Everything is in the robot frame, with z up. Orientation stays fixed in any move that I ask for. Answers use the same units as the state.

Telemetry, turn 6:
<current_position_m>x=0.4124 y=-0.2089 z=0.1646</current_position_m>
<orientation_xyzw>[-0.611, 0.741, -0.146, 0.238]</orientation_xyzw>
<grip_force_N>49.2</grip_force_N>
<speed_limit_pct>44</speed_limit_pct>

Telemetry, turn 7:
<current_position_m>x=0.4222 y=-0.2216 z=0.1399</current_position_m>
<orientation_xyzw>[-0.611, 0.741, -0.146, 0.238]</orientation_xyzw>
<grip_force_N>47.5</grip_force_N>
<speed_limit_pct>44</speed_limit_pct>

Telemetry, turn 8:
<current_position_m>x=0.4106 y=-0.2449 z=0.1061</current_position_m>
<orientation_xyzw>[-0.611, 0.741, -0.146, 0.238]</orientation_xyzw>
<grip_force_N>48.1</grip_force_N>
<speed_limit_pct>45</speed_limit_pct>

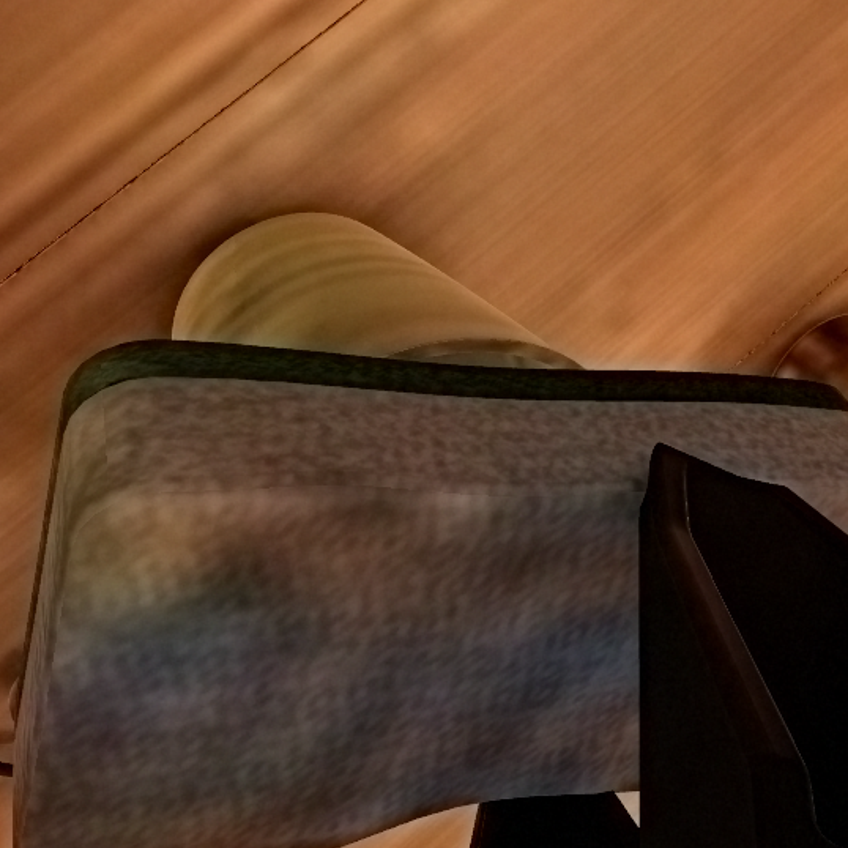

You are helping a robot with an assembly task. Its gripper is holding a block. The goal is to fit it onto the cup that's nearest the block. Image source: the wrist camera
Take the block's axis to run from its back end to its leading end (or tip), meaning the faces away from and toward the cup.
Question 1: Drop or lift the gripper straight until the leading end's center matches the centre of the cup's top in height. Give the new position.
x=0.4106 y=-0.2449 z=0.0959
